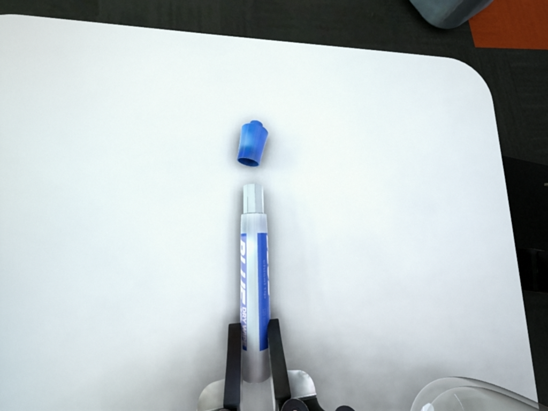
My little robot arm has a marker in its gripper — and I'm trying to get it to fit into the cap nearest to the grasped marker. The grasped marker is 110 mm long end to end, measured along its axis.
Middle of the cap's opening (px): [248, 162]
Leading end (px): [253, 186]
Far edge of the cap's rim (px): [247, 165]
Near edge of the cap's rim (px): [248, 158]
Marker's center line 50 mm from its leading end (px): [254, 264]
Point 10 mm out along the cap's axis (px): [245, 176]
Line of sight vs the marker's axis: 75.4°
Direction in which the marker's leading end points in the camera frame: [-0.03, -0.99, 0.16]
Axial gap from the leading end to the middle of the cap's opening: 16 mm
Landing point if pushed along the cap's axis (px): [258, 163]

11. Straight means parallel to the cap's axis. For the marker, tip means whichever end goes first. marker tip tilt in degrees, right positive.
-12.0

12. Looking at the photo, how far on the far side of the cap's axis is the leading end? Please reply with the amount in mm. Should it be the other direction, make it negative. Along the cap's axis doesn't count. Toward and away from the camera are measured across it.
-3
